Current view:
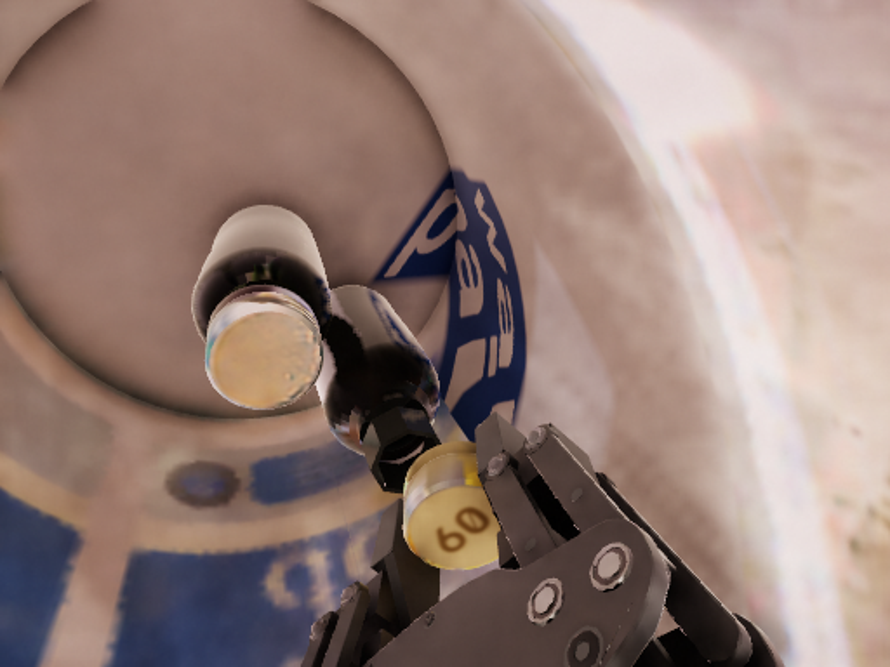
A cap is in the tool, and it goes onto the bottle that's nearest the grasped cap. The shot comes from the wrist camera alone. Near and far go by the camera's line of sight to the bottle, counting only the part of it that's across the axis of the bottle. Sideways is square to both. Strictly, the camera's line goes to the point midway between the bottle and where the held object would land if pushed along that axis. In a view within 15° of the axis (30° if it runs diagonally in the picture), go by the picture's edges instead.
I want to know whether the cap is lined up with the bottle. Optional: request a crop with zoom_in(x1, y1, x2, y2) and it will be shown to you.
zoom_in(340, 330, 610, 600)
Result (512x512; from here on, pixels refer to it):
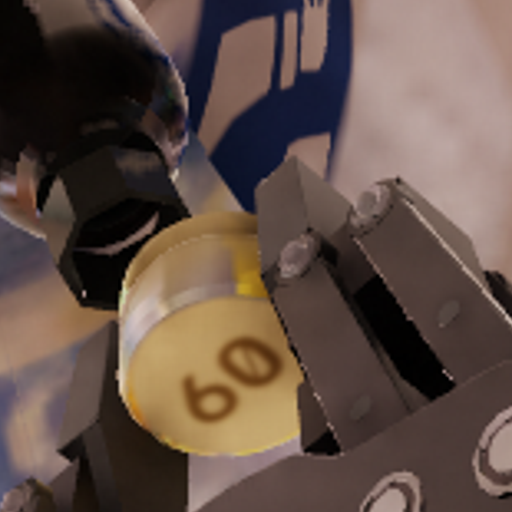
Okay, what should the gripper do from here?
Swing the cap's back end 16° right and 8° away from the camera, pivoting on its leading end. Shift the cap 9.3 mm left and 3.1 mm away from the camera. Then push it straight on.
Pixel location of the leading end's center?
(225, 294)
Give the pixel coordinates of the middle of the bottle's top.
(130, 253)
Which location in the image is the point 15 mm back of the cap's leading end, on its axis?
(229, 371)
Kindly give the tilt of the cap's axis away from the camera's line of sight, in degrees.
37°
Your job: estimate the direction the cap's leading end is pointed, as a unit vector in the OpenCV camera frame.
[-0.01, -0.38, 0.93]
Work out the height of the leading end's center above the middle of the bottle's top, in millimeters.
21.2 mm
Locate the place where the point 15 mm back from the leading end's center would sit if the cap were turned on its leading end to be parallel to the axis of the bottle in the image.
(266, 369)
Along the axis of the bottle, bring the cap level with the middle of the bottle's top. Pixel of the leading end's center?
(178, 209)
